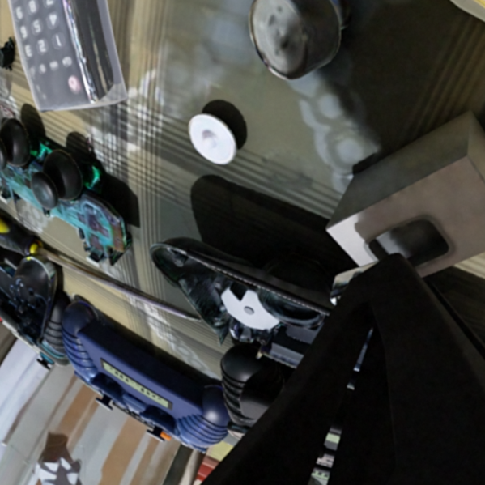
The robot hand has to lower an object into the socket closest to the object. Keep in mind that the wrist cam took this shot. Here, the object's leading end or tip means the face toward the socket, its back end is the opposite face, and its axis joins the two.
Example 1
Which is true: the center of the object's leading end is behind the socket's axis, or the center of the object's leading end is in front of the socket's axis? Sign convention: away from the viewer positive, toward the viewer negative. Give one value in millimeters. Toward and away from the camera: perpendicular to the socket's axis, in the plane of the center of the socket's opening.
-2.8
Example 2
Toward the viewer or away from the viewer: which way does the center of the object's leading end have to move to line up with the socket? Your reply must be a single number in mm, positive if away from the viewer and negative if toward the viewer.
2.8
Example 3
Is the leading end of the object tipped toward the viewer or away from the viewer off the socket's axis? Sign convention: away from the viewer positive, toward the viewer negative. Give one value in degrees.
-6
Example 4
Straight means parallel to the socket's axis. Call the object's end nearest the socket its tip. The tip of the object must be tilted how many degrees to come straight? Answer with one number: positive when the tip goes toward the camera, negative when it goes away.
-6°
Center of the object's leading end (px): (373, 279)
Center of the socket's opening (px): (407, 247)
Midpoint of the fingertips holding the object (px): (392, 281)
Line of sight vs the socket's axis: 41°
